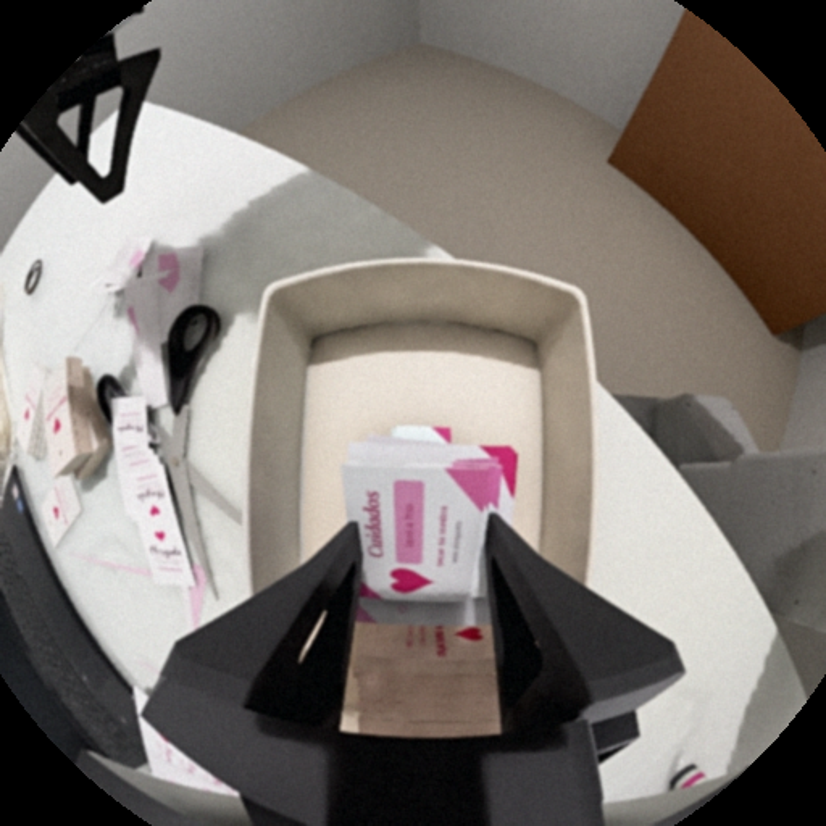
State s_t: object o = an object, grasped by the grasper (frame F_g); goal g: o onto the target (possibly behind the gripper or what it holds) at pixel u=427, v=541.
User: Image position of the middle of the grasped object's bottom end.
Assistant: (431, 539)

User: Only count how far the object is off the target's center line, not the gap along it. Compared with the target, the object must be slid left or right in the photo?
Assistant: Left

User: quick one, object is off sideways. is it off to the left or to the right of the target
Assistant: to the right

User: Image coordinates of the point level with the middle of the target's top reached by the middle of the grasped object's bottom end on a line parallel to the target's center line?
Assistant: (430, 528)

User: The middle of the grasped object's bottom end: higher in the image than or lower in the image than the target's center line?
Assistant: higher

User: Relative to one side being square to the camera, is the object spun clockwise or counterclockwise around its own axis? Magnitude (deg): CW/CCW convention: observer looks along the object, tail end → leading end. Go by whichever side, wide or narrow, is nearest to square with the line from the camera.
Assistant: clockwise, 1°

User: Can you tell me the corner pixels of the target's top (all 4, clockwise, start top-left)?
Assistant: (347, 441), (512, 445), (502, 624), (346, 621)

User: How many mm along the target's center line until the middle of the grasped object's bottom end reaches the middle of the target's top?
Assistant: Can't tell exactly when looking along the axis: about 11 to 27 mm. A side view would settle it.

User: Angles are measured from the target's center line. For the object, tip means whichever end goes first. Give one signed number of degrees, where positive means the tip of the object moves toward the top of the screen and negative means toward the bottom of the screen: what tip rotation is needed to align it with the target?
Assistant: -30

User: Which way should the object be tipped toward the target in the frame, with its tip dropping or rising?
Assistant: dropping

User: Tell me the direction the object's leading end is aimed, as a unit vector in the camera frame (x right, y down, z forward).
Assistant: [0.05, -0.37, 0.93]
